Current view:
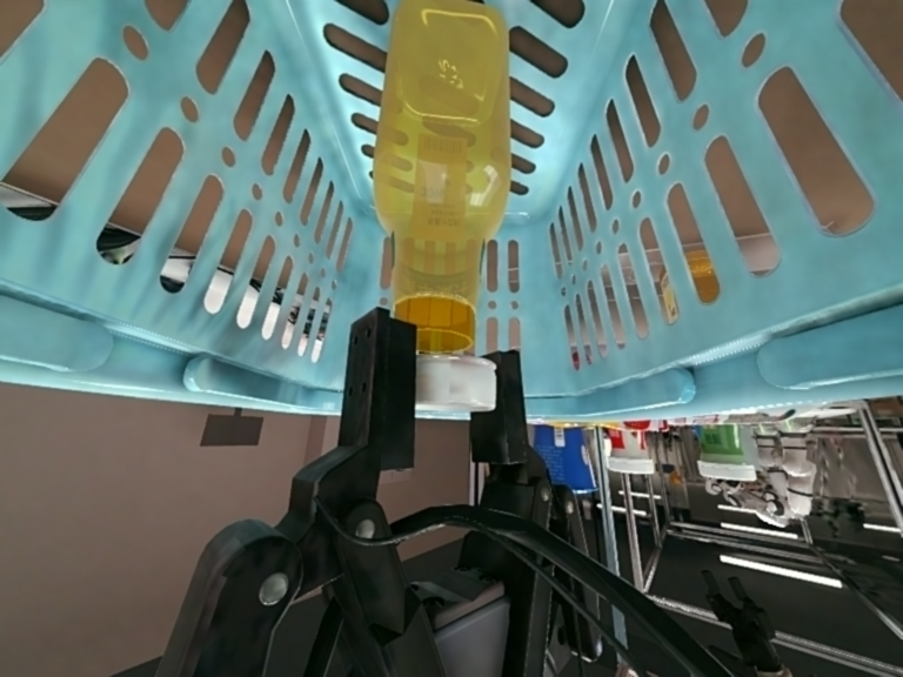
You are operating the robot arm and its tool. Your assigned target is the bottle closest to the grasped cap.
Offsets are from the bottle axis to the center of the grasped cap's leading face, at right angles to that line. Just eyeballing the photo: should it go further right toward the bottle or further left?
It should go further left.
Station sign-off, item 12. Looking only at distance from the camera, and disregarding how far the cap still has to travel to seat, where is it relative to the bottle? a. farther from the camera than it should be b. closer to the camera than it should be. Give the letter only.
a
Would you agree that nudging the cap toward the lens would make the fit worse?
No
